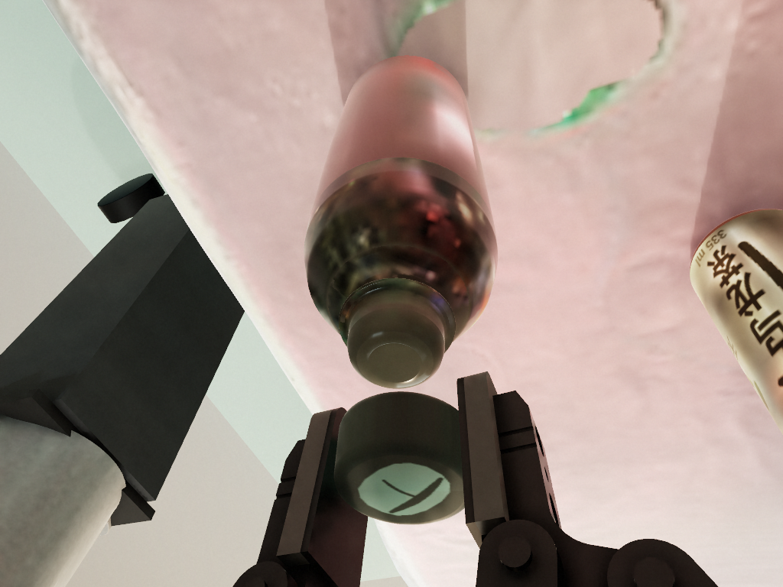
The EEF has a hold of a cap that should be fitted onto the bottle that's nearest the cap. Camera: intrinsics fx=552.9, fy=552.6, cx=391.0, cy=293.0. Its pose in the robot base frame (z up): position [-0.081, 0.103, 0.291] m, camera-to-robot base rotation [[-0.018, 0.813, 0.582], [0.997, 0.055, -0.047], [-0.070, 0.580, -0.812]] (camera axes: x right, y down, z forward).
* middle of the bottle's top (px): (394, 363)
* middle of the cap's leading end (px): (405, 430)
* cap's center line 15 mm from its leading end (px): (403, 490)
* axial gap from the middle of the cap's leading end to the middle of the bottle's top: 22.3 mm
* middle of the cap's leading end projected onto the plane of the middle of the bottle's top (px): (410, 363)

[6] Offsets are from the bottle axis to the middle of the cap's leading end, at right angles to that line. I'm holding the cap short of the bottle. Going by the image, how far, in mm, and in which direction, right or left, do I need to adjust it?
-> 4.1 mm, left

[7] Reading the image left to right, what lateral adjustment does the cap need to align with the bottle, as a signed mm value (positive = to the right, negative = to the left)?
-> -4.1 mm

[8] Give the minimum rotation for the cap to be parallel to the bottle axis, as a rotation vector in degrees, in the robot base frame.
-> [1, -2, 0]

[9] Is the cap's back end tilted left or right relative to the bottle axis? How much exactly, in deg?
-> right, 0.9°

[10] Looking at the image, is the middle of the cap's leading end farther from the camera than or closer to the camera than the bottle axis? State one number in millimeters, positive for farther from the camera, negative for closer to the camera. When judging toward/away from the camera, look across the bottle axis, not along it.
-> -0.4

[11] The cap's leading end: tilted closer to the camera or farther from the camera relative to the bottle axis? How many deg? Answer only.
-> closer, 1.5°

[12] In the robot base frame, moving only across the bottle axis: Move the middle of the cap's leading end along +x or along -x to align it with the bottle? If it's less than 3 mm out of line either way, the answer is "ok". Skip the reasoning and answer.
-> ok

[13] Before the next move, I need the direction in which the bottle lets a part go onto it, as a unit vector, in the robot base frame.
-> [0.00, 0.00, -1.00]
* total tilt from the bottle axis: 1.8°
